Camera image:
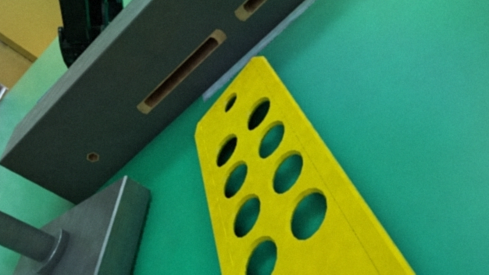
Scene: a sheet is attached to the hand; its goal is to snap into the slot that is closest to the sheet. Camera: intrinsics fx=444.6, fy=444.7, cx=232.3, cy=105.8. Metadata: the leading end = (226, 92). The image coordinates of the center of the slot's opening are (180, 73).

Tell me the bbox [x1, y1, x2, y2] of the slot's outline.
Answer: [142, 35, 219, 108]

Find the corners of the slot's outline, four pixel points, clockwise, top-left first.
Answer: (142, 102), (211, 35), (219, 43), (151, 108)

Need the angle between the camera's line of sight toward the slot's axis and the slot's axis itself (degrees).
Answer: 29.1°

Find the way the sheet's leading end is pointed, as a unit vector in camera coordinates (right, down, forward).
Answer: [-0.17, -0.44, 0.88]

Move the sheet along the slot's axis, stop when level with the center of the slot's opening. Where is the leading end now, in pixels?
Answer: (220, 63)

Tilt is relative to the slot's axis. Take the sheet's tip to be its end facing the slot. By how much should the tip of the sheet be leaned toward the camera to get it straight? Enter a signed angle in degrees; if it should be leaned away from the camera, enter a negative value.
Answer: 6.8°

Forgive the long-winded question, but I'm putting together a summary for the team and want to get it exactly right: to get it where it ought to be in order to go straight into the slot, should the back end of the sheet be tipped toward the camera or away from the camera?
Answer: Away

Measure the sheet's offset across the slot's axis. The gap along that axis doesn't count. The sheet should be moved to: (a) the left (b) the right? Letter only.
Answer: a

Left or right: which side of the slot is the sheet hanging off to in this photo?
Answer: right

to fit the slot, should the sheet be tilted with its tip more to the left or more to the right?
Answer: right

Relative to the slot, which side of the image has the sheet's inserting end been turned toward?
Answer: Left

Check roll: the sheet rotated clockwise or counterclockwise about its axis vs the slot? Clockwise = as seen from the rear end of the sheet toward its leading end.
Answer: Counterclockwise

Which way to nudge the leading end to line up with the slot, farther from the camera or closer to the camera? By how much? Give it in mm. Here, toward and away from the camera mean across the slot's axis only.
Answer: Farther, 2.9 mm

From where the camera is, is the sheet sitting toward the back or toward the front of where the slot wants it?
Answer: front

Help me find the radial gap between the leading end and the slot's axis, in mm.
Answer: 23.0 mm
